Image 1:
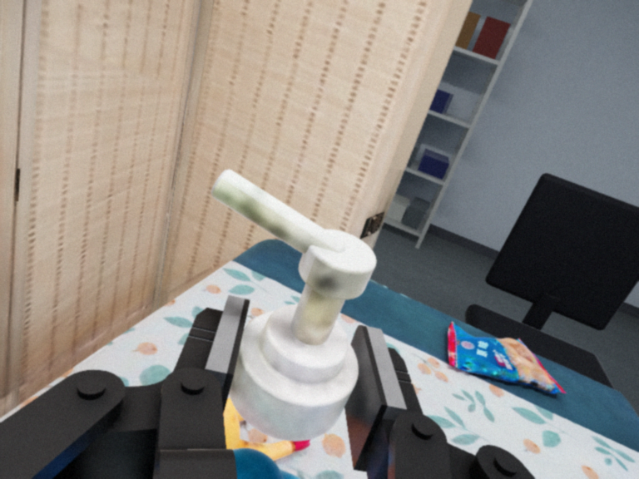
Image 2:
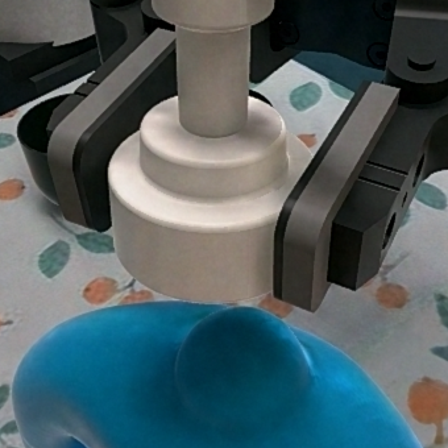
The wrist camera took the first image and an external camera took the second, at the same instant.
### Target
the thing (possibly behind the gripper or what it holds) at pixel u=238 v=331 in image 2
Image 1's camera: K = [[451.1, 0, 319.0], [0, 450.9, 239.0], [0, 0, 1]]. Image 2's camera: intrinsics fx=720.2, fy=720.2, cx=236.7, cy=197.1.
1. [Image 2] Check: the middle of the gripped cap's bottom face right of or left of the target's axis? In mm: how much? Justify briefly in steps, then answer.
Bottom at (213, 237), target at (238, 331)
Gap along the axis ≈ 31.4 mm
Pushed straight on, it lands at (223, 341)
Its miss has a component of 15.3 px left
Scale that way ≈ 4.67 px/mm
Offset = 15.3 / 4.67 = 3.3 mm
Answer: Left, 3.3 mm

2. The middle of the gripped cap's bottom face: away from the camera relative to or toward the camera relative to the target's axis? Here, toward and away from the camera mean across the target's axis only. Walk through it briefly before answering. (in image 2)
Image 2: bottom at (213, 237), target at (238, 331)
Image 1: bottom at (285, 388), target at (253, 467)
Let g be the gap along the axis, d the offset away from image 2's camera, and s the offset to the right in image 2
s ≈ -3.3 mm
In image 2 it looks 17.4 mm out along the axis: 0.61 g + 0.79 d + 0.01 s = 17.4
In image 1 it looks 23.1 mm out along the axis: 0.64 g - 0.56 d - 0.53 s = 23.1
Solving: g = 31.4 mm, d = -2.2 mm
Answer: Toward

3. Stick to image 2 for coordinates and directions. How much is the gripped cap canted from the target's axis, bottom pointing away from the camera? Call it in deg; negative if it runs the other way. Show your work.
Bottom at (213, 237)
30 mm back along its center line: (212, 90)
If it were straight, that would be at (200, 101)
The difference has a component of 10.3 px away from the camera
At about 3.55 px/mm, that's 10.3 / 3.55 = 2.9 mm
Its upper end leans asin(2.9 / 30) = 6° that way, so its bottom points toward the camera
Answer: -6

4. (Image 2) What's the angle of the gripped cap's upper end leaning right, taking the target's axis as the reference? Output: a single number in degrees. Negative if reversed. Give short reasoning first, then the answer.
Bottom at (213, 237)
30 mm back along its center line: (212, 90)
If it were straight, that would be at (200, 101)
The difference has a component of 12.9 px right
At about 6.35 px/mm, that's 12.9 / 6.35 = 2.0 mm
Its upper end leans asin(2.0 / 30) = 4° that way, so its bottom points left
Answer: 4

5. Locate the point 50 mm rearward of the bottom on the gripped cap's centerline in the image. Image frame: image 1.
(339, 258)

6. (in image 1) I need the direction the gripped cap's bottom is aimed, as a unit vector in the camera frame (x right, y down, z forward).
[-0.31, 0.82, 0.49]

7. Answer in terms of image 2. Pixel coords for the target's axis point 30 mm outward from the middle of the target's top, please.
(230, 232)

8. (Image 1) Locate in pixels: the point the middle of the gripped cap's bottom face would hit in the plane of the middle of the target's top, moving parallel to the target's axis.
(259, 458)
